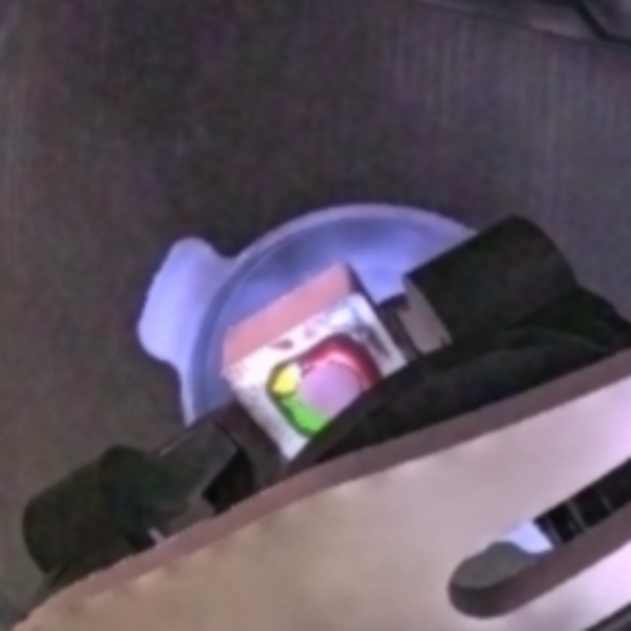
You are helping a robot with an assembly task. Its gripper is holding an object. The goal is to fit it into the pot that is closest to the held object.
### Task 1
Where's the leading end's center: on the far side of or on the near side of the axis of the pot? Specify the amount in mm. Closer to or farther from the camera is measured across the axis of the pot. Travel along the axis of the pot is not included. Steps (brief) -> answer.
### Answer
Leading end at (319, 347), pot at (373, 410)
Gap along the axis ≈ 11.1 mm
Pushed straight in, it lands at (325, 339)
Its miss has a component of 50.4 px to the near side
Scale that way ≈ 3.25 px/mm
Offset = 50.4 / 3.25 = 15.5 mm
So: near side, 15.5 mm
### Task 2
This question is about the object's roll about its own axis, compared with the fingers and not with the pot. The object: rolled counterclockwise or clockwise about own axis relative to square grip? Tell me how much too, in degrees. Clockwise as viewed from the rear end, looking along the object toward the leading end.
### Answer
counterclockwise, 1°
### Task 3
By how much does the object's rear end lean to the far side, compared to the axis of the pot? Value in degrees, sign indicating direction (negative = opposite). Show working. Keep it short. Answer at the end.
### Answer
Leading end at (319, 347)
20 mm back along its center line: (327, 385)
If it were straight, that would be at (307, 366)
The difference has a component of 12.2 px to the far side
At about 3.9 px/mm, that's 12.2 / 3.9 = 3.1 mm
Its rear end leans asin(3.1 / 20) = 9° that way, so its leading end points to the near side
So: 9
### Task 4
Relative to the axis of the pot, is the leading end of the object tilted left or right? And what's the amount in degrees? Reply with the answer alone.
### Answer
left, 18°
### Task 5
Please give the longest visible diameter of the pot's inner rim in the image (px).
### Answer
369 px
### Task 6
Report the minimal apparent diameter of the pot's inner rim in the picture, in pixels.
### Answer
349 px
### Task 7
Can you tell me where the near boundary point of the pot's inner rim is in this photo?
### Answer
(440, 228)
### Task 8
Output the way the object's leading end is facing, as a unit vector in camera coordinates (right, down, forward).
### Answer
[-0.16, -0.34, 0.93]
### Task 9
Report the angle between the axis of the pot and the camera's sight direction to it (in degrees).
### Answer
19°
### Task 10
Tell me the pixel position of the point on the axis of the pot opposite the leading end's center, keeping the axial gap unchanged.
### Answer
(371, 423)
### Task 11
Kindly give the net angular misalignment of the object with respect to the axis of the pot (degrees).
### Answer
20°
